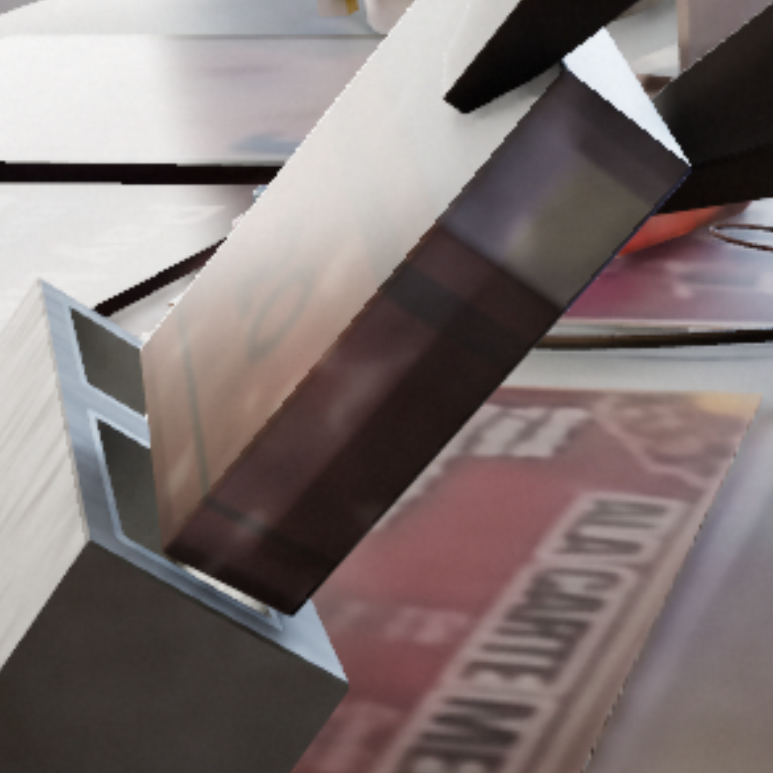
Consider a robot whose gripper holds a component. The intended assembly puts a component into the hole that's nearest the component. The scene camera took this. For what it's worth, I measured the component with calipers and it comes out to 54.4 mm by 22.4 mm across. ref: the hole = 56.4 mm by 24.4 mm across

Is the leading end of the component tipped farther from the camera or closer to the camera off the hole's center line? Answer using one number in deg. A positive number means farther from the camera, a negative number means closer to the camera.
+14
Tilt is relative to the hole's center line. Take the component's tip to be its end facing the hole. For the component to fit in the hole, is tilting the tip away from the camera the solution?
No
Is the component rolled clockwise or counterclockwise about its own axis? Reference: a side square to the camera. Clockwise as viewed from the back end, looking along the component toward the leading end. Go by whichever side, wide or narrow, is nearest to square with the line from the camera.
counterclockwise
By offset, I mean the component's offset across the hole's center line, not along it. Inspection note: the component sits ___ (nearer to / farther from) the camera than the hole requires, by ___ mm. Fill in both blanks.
Nearer to, 3 mm
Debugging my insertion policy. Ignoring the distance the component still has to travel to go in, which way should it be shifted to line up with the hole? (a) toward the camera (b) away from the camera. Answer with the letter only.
b
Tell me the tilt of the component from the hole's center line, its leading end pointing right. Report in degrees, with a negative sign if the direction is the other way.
-5
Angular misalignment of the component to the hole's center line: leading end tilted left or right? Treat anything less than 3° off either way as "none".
left
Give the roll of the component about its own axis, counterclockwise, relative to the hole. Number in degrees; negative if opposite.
+7
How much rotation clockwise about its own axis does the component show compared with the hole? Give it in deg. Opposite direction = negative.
-7
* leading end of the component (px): (212, 476)
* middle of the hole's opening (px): (177, 510)
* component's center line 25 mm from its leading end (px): (312, 357)
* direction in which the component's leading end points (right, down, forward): [-0.65, 0.67, 0.35]
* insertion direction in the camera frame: [-0.58, 0.80, 0.15]
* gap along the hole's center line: 8 mm
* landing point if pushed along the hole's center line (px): (183, 519)
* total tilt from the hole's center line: 14°
